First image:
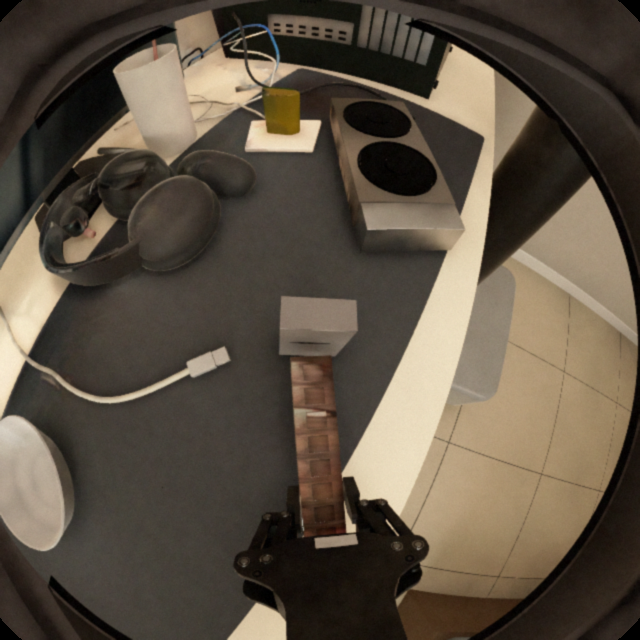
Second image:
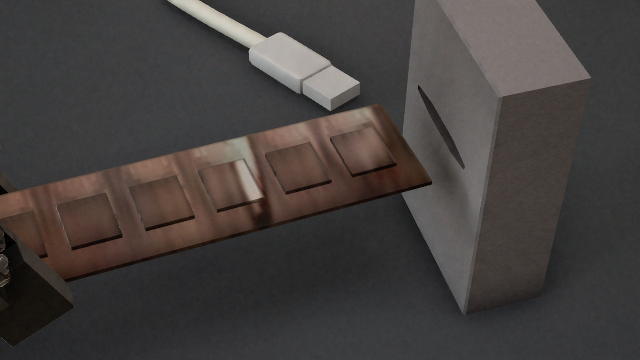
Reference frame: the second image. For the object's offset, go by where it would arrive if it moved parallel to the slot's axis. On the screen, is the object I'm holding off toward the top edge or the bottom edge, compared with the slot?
bottom

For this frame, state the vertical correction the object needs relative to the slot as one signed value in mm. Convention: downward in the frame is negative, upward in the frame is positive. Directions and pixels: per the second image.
+2 mm

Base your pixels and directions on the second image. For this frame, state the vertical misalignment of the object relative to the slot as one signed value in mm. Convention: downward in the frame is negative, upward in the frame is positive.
-2 mm

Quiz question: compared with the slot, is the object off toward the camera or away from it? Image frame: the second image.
Away from it

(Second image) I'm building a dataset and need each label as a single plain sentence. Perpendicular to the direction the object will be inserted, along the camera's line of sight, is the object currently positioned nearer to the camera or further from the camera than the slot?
It is positioned further from the camera.

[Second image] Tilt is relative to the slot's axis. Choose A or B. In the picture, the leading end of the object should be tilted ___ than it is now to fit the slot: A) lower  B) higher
A

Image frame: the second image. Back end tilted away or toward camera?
toward
